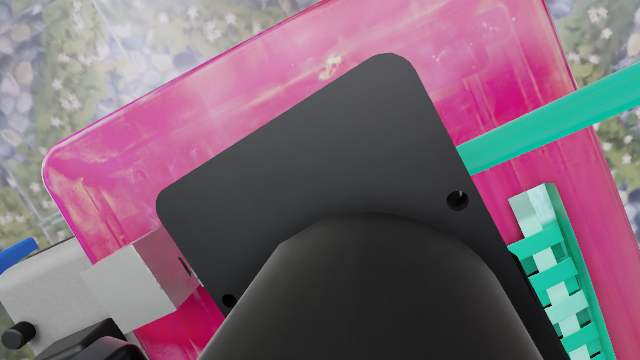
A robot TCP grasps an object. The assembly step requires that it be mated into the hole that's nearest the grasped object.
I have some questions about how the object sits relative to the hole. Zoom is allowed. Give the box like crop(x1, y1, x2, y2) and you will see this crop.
crop(140, 220, 240, 320)
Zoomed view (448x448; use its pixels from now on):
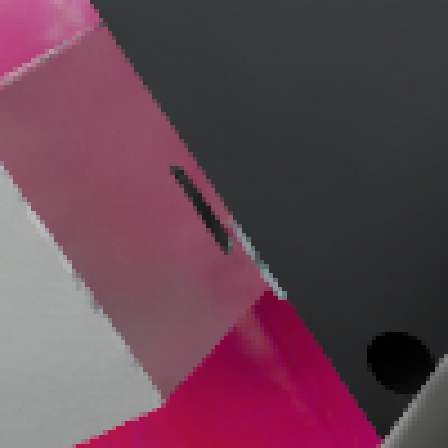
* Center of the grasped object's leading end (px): [253, 260]
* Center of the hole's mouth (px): [201, 208]
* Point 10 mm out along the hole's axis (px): [249, 185]
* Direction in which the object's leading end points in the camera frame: [-0.81, 0.41, 0.42]
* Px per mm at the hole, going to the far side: 4.6
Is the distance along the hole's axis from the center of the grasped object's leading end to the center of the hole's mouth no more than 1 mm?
No
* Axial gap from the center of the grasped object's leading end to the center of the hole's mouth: 7 mm
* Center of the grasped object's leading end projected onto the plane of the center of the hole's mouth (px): [220, 276]
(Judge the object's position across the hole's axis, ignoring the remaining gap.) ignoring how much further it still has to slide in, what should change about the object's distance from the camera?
make it farther
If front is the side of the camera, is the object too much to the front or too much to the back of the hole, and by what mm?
Too much to the front, 2 mm.
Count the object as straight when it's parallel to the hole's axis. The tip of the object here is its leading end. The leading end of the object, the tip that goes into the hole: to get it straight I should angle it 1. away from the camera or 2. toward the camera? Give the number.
2
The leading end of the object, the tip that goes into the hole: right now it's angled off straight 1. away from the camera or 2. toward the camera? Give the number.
1
